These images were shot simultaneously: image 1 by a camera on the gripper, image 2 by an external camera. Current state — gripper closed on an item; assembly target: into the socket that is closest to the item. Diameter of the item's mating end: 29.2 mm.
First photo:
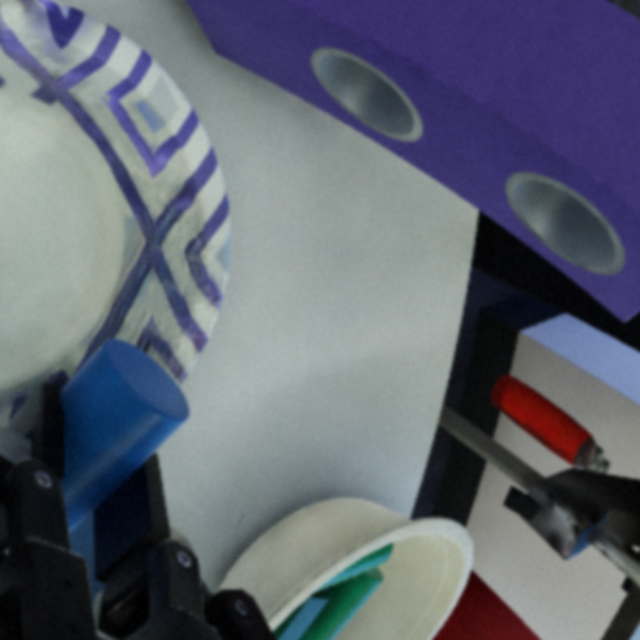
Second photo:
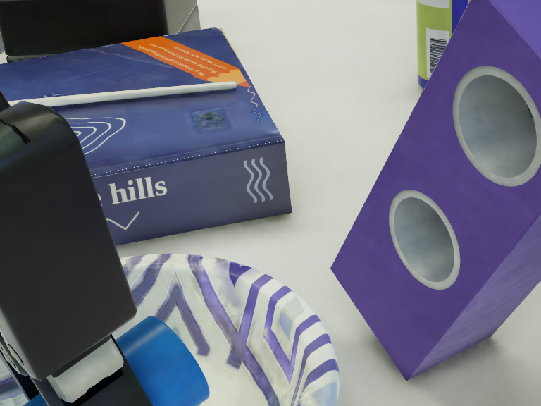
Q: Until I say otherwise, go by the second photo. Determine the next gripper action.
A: Swing the item's back end 13° up in the image and 4° towards the camera, pivoting on its leading end. Shift the item 2.0 mm up in the image. Then push it straight in.
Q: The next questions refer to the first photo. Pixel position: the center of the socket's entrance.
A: [366, 95]
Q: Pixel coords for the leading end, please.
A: [148, 377]
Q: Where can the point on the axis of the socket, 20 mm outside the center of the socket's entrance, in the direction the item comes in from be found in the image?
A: [324, 152]
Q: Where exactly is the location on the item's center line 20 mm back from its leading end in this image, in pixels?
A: [99, 429]
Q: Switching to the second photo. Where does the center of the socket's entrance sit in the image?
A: [422, 239]
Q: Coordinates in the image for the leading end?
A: [178, 356]
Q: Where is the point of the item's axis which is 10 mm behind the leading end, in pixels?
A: [151, 377]
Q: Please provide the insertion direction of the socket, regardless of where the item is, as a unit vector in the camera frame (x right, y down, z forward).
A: [0.83, -0.32, 0.45]
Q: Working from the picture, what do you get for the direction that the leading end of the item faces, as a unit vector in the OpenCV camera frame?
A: [0.75, -0.53, 0.40]
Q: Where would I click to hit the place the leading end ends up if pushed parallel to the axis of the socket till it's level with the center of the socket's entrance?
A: [425, 245]
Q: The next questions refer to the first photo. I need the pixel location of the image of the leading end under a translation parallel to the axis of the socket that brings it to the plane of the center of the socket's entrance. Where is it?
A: [364, 97]
